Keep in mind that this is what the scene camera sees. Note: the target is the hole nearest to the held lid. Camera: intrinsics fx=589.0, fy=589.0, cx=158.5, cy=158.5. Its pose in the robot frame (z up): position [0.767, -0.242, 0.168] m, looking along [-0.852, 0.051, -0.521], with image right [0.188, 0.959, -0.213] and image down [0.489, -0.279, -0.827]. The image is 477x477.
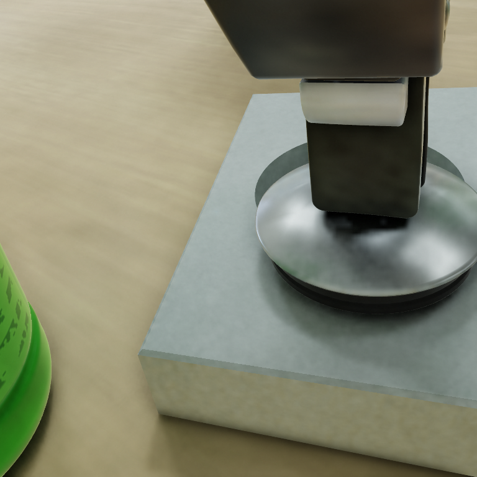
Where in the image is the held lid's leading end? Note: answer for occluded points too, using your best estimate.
(366, 241)
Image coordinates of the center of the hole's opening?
(354, 186)
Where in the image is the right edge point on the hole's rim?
(465, 183)
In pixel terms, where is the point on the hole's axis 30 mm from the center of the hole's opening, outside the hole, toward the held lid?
(349, 88)
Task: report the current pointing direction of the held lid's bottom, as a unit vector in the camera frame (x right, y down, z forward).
[0.20, 0.83, 0.52]
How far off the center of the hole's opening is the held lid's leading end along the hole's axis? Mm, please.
1 mm
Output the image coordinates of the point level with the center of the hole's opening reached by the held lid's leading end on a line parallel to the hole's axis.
(366, 246)
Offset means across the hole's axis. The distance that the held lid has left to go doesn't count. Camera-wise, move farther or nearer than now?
Farther
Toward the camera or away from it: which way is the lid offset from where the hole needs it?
Toward
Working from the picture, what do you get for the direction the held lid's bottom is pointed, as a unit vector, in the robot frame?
[0.00, -0.02, -1.00]
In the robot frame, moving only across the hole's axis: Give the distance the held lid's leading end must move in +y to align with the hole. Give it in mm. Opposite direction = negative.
8
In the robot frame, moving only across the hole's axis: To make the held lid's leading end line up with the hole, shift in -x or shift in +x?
-x
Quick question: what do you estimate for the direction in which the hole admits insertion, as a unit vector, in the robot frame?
[0.00, 0.00, -1.00]
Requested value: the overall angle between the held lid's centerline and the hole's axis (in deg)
1°
